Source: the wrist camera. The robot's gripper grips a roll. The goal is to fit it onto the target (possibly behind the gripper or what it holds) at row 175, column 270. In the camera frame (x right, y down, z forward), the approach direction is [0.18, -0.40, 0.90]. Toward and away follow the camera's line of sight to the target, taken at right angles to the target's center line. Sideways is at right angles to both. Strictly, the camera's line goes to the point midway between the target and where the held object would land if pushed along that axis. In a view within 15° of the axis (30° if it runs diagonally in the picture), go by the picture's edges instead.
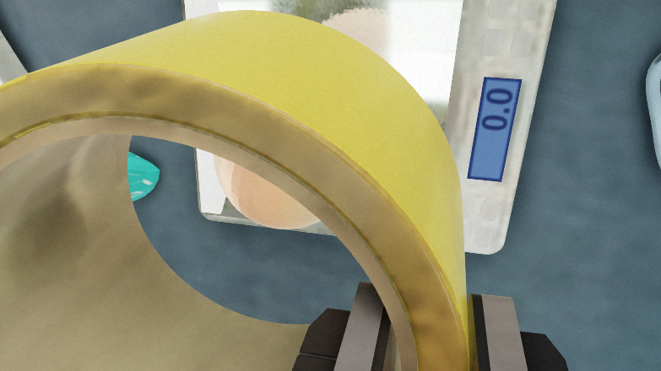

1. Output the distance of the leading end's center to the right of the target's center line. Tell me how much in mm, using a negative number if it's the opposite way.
3.4
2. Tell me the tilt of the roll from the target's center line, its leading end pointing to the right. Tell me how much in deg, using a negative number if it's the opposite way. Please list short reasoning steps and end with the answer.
Leading end at [266, 204]
50 mm back along its center line: [174, 341]
If it were straight, that would be at [179, 346]
The difference has a component of 6.4 px to the left
At about 5.6 px/mm, that's 6.4 / 5.6 = 1.1 mm
Its rear end leans asin(1.1 / 50) = 1° that way, so its leading end points to the right
Answer: 1
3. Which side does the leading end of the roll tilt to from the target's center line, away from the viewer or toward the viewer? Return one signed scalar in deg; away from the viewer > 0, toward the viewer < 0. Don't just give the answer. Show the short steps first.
If it were straight, the roll would be seen about 36° from end-on
It's seen about 35° from end-on
Its rear end leans 36 - 35 = 1° toward the viewer, so its leading end points away from the viewer
Answer: 1
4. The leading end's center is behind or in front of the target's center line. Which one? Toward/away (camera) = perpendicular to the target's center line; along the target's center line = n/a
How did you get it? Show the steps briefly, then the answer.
Leading end at [266, 204], target at [270, 175]
Gap along the axis ≈ 8.5 mm
Pushed straight on, it lands at [276, 188]
Its miss has a component of 8.0 px away from the viewer
Scale that way ≈ 2.98 px/mm
Offset = 8.0 / 2.98 = 2.7 mm
Answer: Behind
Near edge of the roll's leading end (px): [369, 47]
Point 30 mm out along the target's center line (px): [229, 236]
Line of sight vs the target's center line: 33°
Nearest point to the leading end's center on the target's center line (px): [260, 190]
